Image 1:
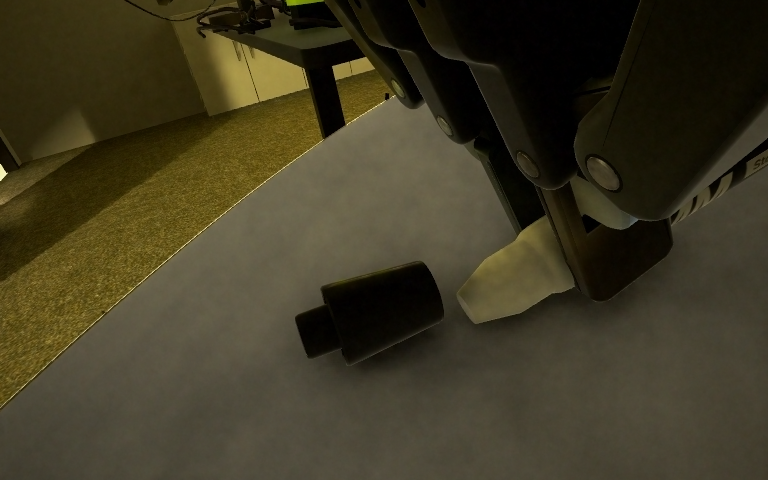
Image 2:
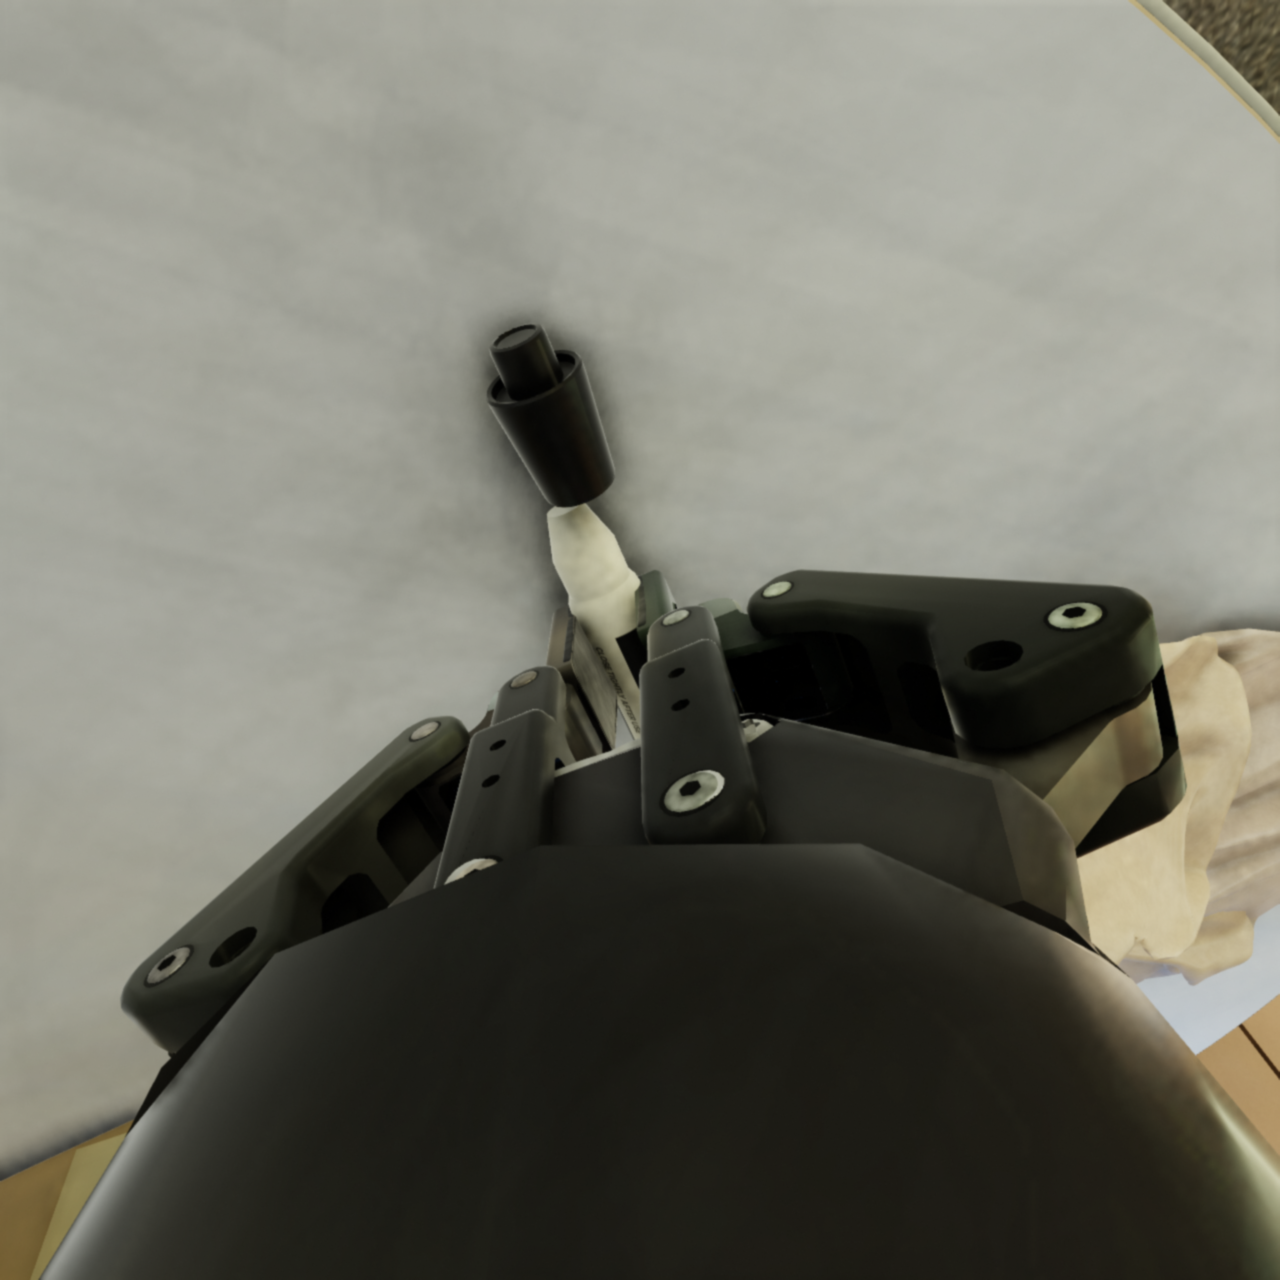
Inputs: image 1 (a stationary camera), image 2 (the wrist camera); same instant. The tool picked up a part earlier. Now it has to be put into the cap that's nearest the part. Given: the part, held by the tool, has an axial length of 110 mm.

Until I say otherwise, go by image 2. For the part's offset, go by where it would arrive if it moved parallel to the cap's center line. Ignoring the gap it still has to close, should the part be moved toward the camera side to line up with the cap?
Yes
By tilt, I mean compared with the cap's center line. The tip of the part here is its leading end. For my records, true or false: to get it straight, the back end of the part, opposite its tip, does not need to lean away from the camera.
False
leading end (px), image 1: (466, 308)
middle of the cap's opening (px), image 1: (428, 291)
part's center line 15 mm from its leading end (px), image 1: (520, 274)
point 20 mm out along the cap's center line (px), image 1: (505, 262)
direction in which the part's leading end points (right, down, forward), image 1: [-0.86, 0.51, -0.09]
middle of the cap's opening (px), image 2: (579, 482)
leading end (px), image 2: (564, 507)
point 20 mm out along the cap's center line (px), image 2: (613, 558)
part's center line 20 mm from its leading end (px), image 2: (601, 587)
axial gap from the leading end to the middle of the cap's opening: 6.4 mm
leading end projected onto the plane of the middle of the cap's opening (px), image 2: (552, 482)
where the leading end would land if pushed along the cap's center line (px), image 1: (440, 318)
